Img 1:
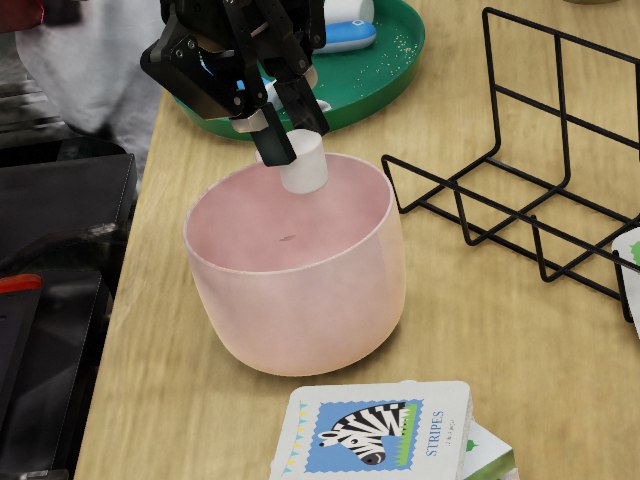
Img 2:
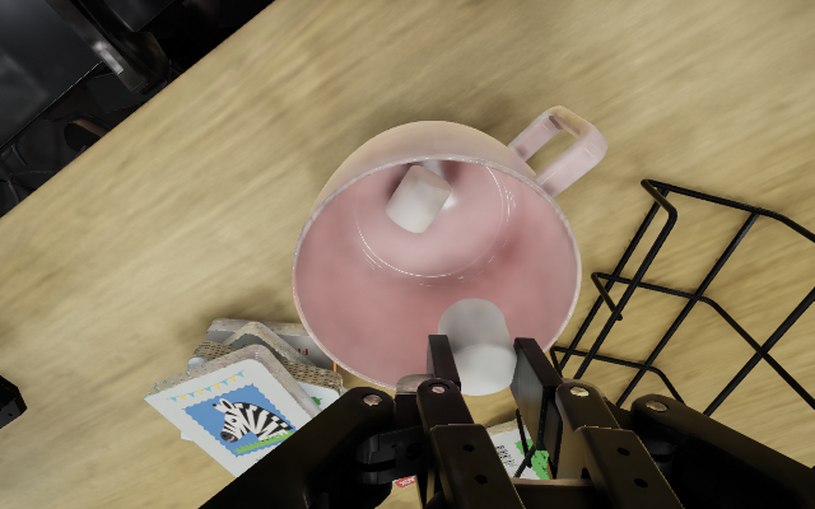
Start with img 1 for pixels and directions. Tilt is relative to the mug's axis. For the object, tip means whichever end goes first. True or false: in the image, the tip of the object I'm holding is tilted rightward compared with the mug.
False
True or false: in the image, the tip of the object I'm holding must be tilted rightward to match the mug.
True
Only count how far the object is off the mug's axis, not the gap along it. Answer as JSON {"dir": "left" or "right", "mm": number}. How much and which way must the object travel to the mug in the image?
{"dir": "left", "mm": 14}
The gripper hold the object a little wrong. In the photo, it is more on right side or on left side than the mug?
Right side
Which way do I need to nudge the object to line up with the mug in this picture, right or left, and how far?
Left, 14 mm
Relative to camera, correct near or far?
Near
